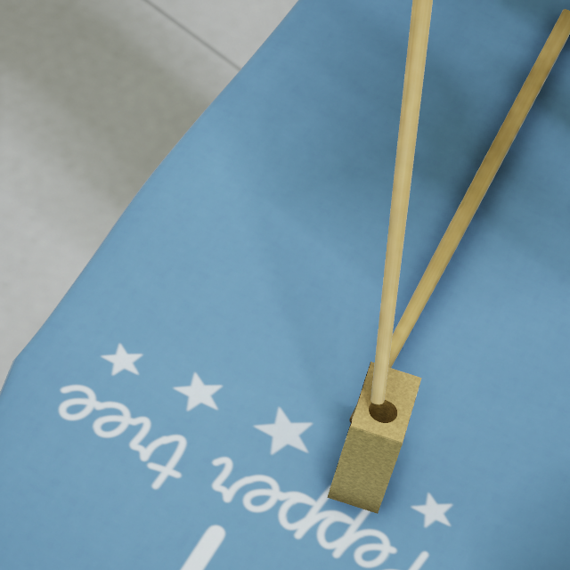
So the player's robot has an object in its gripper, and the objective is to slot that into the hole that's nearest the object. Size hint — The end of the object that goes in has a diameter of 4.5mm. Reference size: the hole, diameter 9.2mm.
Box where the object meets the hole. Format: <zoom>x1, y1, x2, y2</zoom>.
<zoom>310, 300, 430, 420</zoom>
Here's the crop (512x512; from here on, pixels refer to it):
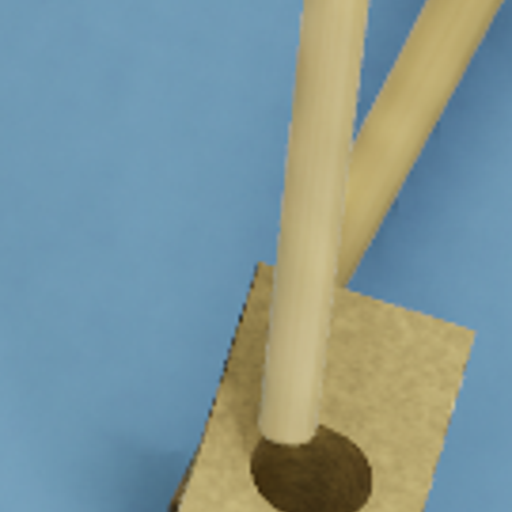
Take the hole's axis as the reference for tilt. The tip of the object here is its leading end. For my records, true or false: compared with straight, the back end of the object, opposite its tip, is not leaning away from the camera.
False
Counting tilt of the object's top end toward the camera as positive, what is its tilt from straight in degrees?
-21°
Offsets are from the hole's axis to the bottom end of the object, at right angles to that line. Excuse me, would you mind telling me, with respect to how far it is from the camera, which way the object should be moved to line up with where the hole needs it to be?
Farther from the camera
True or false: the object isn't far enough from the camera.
True
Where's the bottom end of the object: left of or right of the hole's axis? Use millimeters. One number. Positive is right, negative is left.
-2.6
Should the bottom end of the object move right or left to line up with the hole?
Right
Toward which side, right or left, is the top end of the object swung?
left
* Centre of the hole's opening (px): (311, 473)
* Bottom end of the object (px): (286, 434)
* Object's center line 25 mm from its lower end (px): (321, 132)
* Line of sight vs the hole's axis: 39°
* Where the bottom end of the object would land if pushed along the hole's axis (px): (274, 471)
